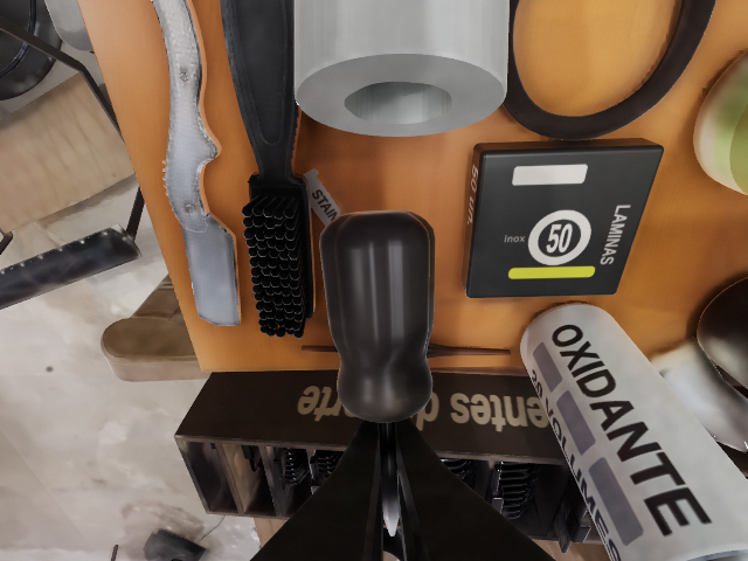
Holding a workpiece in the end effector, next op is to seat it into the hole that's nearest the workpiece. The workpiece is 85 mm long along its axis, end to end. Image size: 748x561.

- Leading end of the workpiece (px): x=375, y=211
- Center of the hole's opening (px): x=398, y=105
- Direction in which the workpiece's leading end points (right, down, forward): [-0.05, -0.97, -0.22]

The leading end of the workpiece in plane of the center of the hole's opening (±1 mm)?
No
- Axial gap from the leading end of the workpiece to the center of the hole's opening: 2.69 cm
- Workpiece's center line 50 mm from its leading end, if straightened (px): x=373, y=435
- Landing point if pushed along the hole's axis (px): x=377, y=85

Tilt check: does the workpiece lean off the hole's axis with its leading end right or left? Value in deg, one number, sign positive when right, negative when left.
-3

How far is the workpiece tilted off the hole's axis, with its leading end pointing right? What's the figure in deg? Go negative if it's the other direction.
-3

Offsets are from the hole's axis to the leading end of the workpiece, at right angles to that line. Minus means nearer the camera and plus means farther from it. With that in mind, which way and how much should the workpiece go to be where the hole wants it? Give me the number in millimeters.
+11.2 mm

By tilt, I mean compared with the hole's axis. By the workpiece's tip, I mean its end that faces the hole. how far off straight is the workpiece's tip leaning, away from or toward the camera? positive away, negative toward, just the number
-10°

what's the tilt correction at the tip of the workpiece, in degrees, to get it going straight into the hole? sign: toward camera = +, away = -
-10°
